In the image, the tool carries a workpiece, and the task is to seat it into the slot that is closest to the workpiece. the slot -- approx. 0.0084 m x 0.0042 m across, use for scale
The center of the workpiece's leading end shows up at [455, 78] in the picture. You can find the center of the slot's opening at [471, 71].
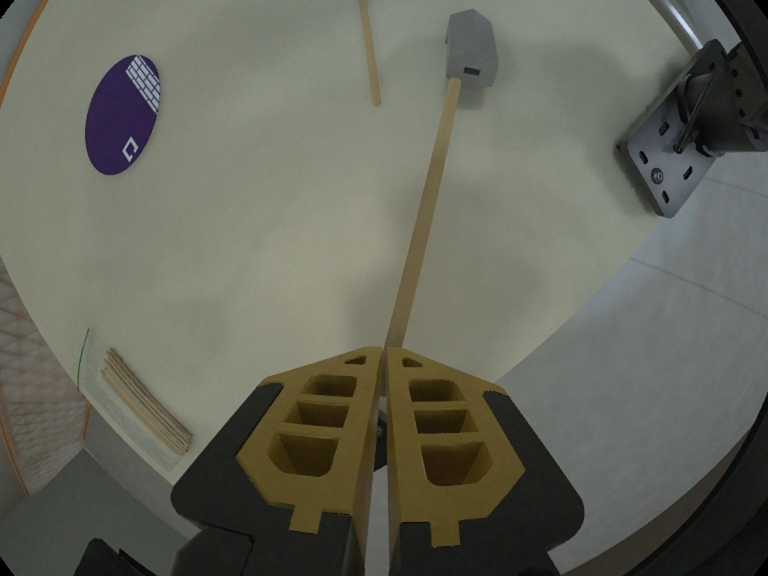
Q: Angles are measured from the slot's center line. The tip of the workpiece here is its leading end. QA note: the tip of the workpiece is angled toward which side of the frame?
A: Right
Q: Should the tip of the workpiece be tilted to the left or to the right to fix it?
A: The tip should be tilted to the left.
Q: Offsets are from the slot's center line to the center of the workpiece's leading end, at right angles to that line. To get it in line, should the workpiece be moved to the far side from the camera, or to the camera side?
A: To the far side from the camera, 6.3 mm.
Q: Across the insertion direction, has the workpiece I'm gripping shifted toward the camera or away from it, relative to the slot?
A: It has shifted toward the camera.
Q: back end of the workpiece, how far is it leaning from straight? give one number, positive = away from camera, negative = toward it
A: +2°
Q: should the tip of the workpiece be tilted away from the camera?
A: yes
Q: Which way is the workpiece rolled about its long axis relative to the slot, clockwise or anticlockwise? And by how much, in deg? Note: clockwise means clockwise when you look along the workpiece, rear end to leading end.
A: Can't tell exactly from this view: probably between 13 deg clockwise and 16 deg anticlockwise. A closer look or another angle would help.
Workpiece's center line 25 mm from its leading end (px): [448, 113]
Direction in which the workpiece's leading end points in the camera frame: [0.25, -0.95, 0.21]
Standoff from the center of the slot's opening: 16.3 mm
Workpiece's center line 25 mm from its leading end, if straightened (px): [455, 112]
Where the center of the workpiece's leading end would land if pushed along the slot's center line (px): [456, 61]
